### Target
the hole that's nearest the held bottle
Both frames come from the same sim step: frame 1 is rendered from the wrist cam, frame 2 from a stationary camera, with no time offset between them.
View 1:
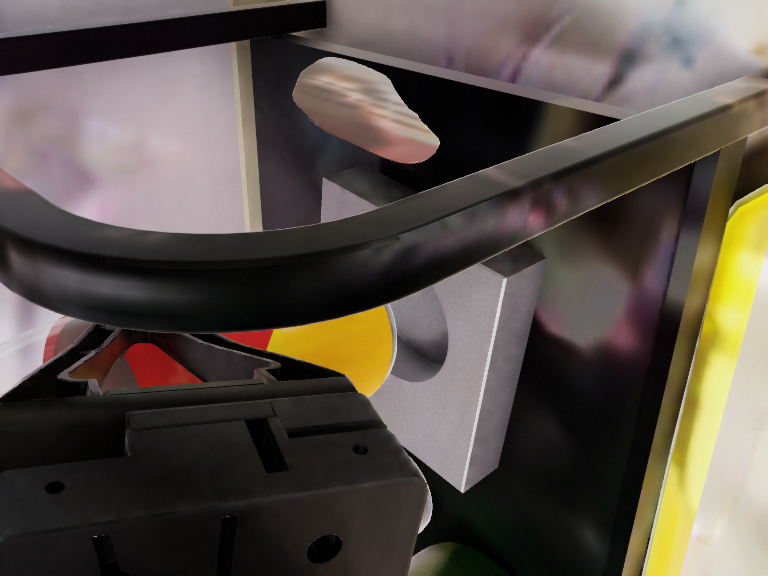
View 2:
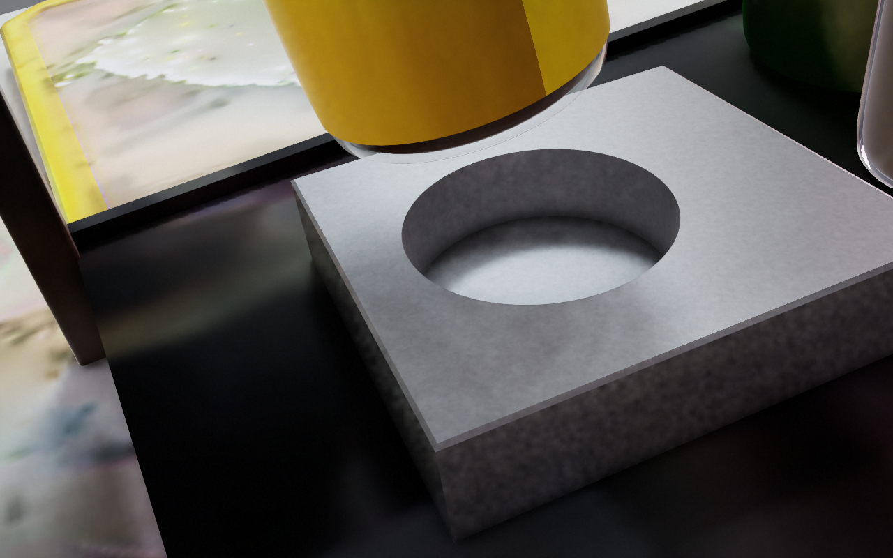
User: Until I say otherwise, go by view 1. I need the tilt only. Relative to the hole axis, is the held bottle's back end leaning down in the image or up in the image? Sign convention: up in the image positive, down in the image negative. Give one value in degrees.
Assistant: 4

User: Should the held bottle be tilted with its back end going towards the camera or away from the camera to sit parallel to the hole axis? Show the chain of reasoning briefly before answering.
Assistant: If it were straight, the held bottle would be seen about 56° from end-on
It's seen about 46° from end-on
Its back end leans 56 - 46 = 10° towards the camera, so its leading end points away from the camera
Answer: Away

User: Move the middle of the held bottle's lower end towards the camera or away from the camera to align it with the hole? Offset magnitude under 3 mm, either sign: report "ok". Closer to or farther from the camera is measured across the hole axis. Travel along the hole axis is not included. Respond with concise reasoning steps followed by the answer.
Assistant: View 1: leading end at [344, 325], hole at [394, 316]
View 2: leading end at [468, 89], hole at [537, 217]
Let g be the gap along the axis, d the offset away from view 1's camera, and s the offset downward in view 1
s ≈ -5.1 mm
In view 1 it looks 17.4 mm out along the axis: 0.79 g + 0.62 d + 0.01 s = 17.4
In view 2 it looks -10.5 mm across the axis (right is positive): 0.94 d + 0.34 s = -10.5
Solving: g = 29.4 mm, d = -9.3 mm
Answer: Away

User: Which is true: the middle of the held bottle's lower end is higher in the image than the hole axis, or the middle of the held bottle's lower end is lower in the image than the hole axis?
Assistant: Higher
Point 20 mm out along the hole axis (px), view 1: [356, 335]
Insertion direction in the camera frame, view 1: [0.72, -0.32, 0.62]
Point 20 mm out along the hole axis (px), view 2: [530, 127]
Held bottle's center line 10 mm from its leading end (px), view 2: [451, 38]
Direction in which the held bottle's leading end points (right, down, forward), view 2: [0.31, 0.76, 0.57]
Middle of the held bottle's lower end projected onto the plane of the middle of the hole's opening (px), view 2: [485, 225]
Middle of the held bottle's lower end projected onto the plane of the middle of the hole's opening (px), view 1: [402, 297]

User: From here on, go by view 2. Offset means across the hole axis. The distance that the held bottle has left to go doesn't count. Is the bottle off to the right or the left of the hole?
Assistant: It's off to the left.

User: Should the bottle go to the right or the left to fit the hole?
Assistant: It should go to the right.
